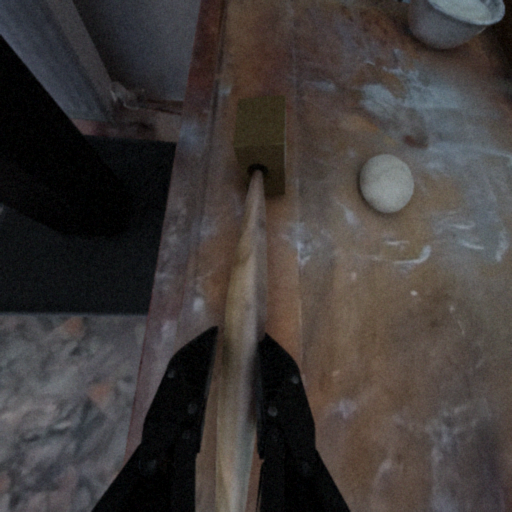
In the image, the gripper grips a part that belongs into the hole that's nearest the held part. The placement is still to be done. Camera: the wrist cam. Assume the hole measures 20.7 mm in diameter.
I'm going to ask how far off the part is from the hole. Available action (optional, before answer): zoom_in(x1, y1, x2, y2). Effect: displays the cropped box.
zoom_in(190, 150, 300, 260)
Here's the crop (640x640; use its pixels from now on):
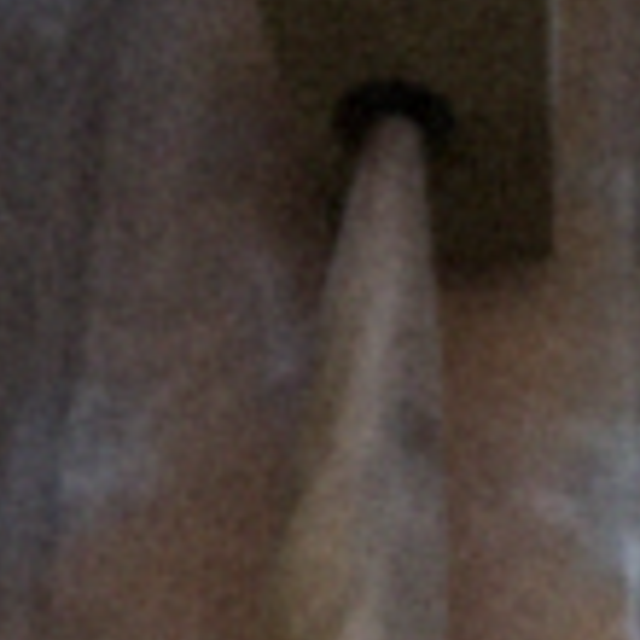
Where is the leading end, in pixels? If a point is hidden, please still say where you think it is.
(394, 124)
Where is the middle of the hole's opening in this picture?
(394, 124)
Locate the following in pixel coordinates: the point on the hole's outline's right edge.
(457, 130)
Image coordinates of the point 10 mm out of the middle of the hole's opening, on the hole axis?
(390, 176)
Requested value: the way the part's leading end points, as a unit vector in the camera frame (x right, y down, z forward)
[0.07, -0.97, 0.23]
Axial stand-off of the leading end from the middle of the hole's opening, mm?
2.0 mm
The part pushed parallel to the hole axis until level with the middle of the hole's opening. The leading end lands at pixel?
(395, 113)
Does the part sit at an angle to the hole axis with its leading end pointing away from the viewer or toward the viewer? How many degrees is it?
Toward, 4°
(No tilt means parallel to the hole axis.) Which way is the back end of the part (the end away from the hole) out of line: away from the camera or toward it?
Away from the camera
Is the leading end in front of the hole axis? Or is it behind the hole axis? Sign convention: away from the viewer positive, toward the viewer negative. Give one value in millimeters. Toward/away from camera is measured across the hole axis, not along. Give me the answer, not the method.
-2.6
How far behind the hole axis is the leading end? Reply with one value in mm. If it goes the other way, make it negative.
-2.6
